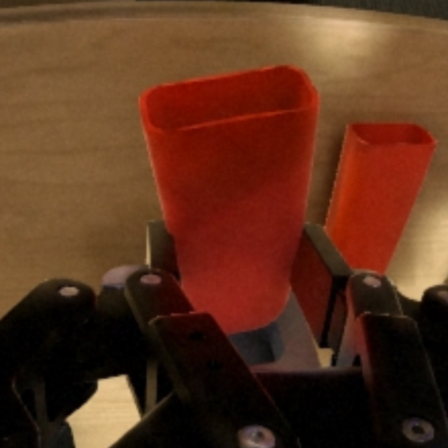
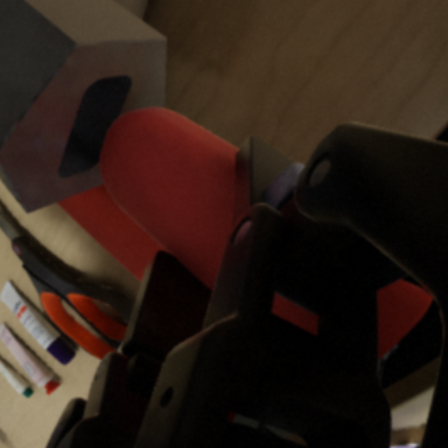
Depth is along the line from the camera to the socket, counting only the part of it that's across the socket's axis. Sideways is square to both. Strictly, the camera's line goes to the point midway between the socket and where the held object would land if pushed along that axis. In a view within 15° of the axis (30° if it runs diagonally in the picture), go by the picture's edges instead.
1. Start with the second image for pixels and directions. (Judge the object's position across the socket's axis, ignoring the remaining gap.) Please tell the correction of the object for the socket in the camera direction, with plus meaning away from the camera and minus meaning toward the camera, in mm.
-10.0 mm
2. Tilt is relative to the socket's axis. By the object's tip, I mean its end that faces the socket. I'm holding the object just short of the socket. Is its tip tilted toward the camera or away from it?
Away from the camera.
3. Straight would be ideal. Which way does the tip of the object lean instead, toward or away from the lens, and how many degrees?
Away from the lens, 3°
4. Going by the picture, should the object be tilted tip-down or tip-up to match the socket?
tip-up
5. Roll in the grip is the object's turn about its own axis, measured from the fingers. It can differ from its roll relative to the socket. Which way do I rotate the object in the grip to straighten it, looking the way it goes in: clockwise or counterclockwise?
clockwise
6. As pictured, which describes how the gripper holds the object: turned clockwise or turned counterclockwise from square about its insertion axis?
It's held turned counterclockwise from square.
